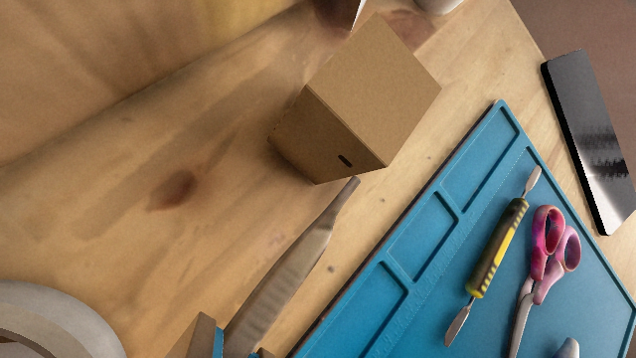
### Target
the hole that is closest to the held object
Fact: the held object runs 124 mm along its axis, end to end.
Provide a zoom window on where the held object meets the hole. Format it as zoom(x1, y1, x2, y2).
zoom(310, 150, 430, 270)
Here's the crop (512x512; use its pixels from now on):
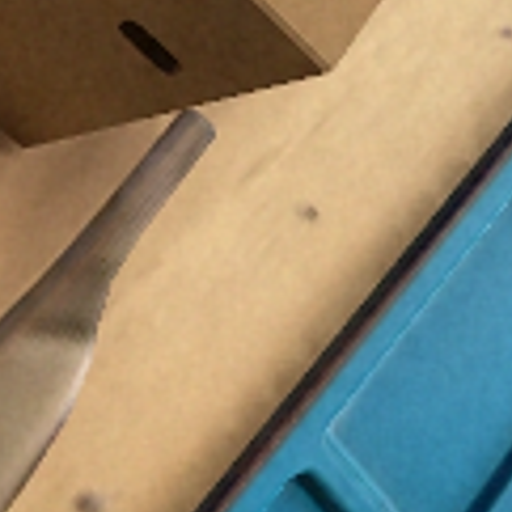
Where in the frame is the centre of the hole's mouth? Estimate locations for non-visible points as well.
(150, 48)
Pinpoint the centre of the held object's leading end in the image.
(203, 116)
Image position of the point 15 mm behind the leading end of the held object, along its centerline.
(92, 264)
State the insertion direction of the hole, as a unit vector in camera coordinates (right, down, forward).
[0.59, -0.74, 0.32]
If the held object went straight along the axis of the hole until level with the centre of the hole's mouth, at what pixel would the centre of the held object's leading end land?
(228, 82)
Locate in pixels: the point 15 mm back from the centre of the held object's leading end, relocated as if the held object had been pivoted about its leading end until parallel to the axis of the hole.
(96, 262)
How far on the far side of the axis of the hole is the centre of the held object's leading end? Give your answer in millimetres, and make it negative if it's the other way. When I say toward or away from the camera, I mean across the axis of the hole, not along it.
-3
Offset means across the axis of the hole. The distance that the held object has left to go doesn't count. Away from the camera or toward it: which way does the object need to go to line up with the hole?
away
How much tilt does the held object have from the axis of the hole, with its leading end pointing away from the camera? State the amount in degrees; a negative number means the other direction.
-7
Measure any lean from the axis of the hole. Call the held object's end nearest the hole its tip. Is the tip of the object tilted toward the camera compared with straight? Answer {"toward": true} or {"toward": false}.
{"toward": true}
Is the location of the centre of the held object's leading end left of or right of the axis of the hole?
Right
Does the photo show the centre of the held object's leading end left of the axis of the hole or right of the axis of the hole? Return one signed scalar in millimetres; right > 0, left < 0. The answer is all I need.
7
